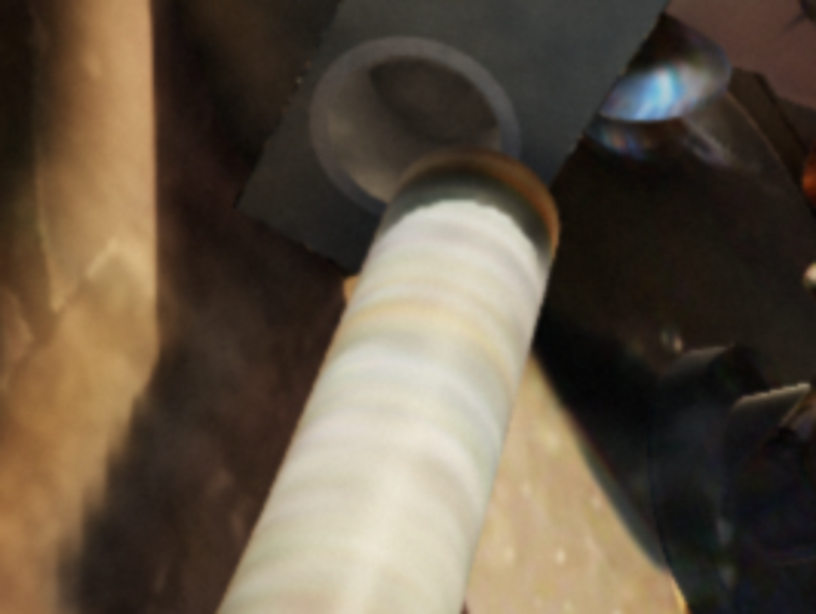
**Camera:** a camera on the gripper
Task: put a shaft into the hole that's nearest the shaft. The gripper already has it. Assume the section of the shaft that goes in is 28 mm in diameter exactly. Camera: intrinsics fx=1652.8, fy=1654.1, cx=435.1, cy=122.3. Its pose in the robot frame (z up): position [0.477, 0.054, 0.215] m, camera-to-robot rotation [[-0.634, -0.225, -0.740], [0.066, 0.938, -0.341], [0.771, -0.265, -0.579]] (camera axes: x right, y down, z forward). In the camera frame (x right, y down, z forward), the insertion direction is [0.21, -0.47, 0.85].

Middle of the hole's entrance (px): [413, 134]
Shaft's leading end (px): [475, 217]
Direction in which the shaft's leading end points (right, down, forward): [0.20, -0.48, 0.86]
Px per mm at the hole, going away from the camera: 5.2
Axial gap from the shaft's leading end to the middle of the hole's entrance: 1 mm
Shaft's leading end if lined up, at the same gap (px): [411, 138]
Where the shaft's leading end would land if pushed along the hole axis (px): [476, 213]
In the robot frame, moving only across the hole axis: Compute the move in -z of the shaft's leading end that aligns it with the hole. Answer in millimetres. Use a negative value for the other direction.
2
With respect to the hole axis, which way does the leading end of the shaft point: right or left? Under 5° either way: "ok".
ok
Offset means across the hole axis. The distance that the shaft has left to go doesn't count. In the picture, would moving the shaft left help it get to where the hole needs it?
Yes
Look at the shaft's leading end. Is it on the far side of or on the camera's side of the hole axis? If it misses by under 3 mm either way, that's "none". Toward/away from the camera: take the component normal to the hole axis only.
Far side
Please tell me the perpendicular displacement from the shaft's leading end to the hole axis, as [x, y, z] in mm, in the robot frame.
[12.9, -11.3, -1.9]
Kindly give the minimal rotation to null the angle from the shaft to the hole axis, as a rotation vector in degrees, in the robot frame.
[-1, 1, -1]
